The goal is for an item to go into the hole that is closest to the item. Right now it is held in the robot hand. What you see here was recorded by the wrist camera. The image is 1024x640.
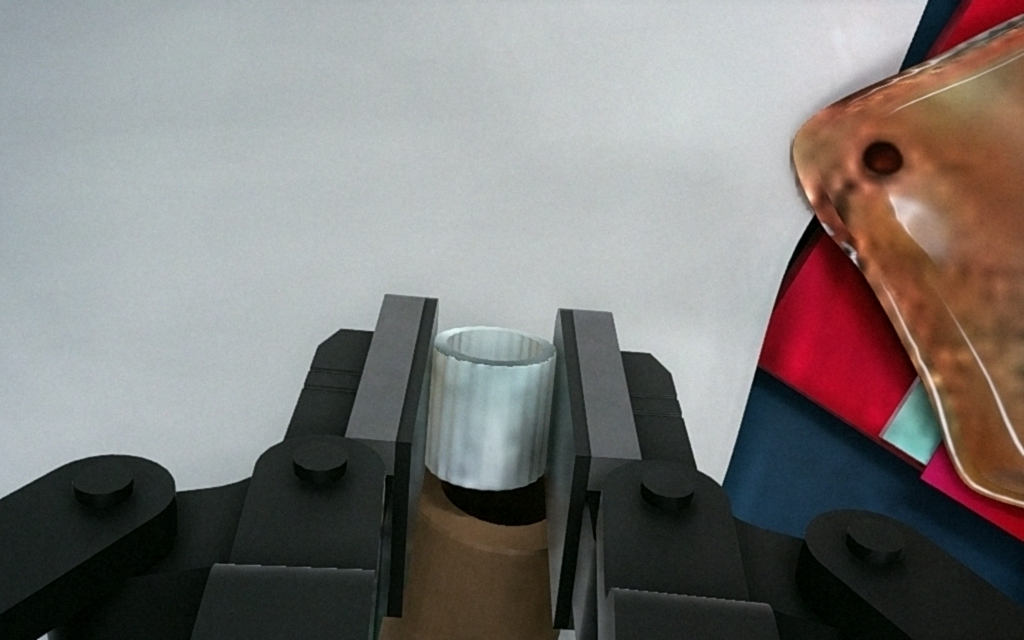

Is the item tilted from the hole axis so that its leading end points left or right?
right
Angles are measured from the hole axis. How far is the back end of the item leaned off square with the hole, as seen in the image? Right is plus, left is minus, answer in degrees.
-8°
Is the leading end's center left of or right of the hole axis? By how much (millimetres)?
left, 2.7 mm
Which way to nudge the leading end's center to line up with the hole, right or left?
right
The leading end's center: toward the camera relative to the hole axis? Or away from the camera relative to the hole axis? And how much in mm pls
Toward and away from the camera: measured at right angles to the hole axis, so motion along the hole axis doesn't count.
toward, 7.3 mm
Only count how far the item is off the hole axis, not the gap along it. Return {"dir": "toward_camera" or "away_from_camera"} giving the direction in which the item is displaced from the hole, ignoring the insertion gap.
{"dir": "toward_camera"}
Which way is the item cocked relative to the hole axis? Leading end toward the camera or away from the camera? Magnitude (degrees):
toward, 9 degrees
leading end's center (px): (484,466)
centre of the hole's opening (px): (499,488)
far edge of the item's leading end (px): (491,443)
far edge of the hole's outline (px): (506,457)
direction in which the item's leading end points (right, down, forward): [-0.09, 0.95, 0.29]
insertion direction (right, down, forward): [-0.20, 0.88, 0.44]
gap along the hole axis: 7.7 mm
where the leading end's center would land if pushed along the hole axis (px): (472,514)
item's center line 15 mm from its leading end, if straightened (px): (507,366)
